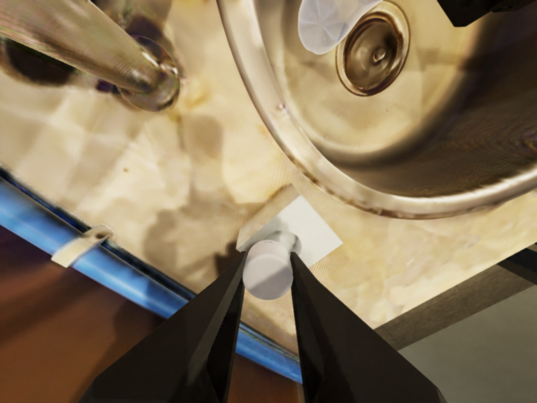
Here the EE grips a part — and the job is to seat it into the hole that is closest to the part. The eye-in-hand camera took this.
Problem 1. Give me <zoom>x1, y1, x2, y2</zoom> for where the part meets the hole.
<zoom>220, 180, 360, 320</zoom>
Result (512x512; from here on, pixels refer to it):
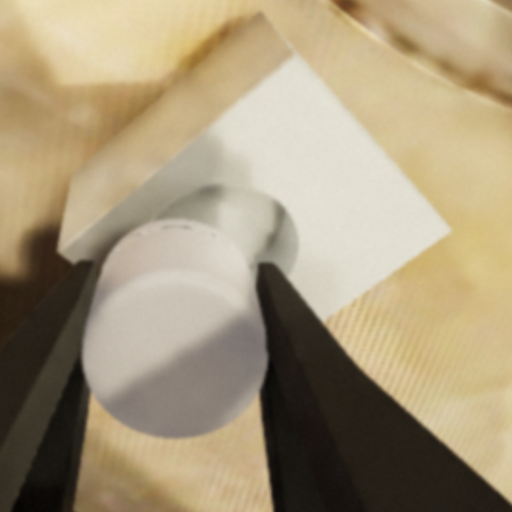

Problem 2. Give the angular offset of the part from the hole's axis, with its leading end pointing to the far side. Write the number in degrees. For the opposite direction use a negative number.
+12

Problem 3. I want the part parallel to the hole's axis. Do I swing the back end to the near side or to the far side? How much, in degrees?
12 degrees to the far side

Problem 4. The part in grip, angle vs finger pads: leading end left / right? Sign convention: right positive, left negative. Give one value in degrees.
-1

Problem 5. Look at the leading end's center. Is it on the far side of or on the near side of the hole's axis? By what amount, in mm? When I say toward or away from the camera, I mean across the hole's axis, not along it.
2 mm to the near side

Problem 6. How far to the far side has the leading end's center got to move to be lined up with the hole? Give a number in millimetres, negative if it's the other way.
+2

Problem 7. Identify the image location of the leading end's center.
(175,290)

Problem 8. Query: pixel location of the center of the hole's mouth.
(219,252)

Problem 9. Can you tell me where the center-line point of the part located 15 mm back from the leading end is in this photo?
(175,336)

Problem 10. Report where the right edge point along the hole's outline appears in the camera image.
(298,240)

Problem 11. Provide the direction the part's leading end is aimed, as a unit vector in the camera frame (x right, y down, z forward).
[0.01, -0.17, 0.99]

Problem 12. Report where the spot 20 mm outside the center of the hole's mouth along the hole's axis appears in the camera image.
(233,321)

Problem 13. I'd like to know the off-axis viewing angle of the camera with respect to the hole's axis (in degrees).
39

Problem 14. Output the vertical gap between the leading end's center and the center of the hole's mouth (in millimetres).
12

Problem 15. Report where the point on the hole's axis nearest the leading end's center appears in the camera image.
(227,290)

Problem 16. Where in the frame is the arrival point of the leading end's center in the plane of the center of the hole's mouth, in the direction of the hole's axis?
(172,251)
